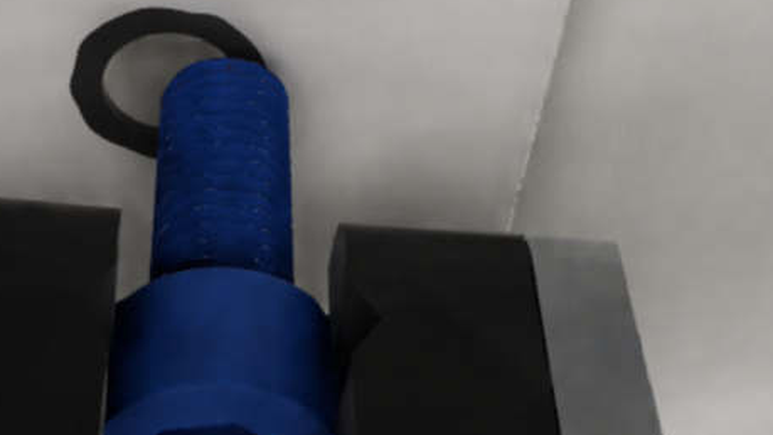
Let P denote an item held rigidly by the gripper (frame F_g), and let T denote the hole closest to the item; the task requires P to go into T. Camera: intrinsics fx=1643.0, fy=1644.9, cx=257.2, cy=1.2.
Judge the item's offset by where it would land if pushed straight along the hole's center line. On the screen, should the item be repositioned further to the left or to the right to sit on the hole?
It should be repositioned further to the left.
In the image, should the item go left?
Yes
